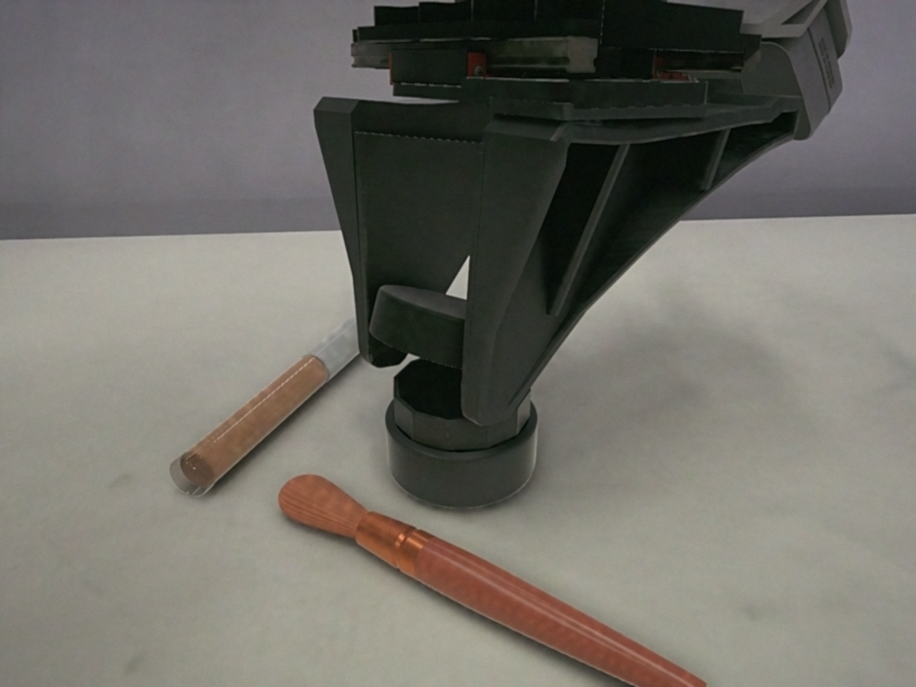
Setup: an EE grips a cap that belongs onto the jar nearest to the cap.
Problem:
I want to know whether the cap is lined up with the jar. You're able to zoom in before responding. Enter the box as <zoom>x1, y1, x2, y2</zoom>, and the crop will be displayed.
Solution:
<zoom>320, 260, 570, 510</zoom>
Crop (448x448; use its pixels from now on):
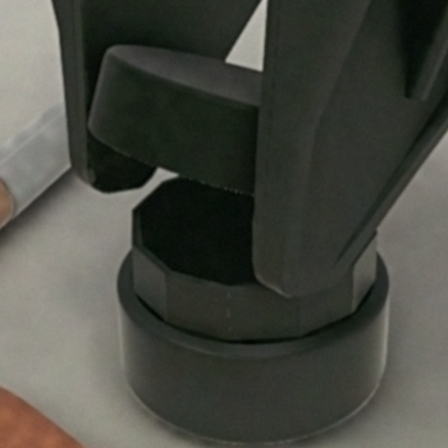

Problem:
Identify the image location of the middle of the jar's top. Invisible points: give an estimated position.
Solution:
[252, 221]

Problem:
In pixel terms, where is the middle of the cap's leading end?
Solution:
[230, 161]

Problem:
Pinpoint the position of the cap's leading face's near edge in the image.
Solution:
[243, 195]

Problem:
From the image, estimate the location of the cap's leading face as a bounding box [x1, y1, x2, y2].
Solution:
[88, 118, 370, 209]

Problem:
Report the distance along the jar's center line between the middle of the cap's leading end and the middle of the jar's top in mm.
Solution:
11 mm

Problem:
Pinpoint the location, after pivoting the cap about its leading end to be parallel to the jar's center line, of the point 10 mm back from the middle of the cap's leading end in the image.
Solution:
[229, 106]

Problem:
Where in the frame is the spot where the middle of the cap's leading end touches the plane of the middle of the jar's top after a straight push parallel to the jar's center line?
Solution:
[231, 219]

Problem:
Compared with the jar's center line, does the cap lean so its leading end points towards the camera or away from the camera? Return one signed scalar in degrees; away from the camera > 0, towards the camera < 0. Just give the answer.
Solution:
-18

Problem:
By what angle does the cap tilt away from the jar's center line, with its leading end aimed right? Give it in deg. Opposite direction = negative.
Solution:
-15

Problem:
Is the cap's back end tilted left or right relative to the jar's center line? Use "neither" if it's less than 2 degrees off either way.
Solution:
Right

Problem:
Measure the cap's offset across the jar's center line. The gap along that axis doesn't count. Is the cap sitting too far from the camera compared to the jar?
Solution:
Yes

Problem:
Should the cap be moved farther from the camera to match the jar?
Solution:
No
